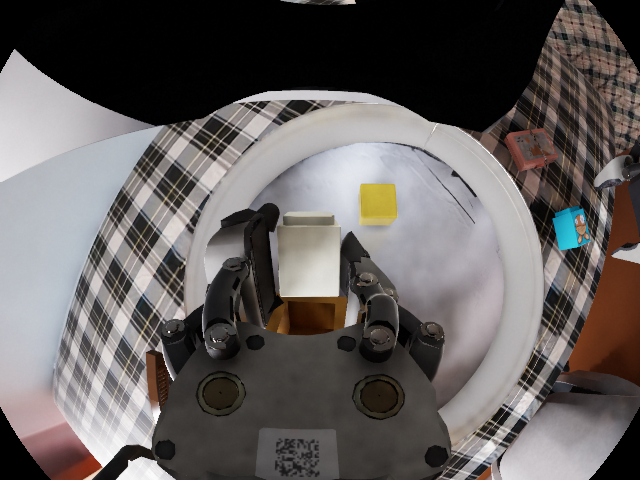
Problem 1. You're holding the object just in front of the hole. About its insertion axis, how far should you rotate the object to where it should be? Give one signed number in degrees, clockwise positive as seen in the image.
+7°

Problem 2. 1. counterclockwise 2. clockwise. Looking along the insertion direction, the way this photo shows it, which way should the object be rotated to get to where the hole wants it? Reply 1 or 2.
2

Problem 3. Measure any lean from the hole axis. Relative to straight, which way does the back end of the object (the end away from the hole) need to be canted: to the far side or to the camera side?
Camera side

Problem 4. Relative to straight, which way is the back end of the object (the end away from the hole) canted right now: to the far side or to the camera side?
Far side

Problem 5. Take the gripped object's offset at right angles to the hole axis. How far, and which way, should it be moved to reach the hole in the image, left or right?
2.1 mm left

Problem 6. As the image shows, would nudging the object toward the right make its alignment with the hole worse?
Yes
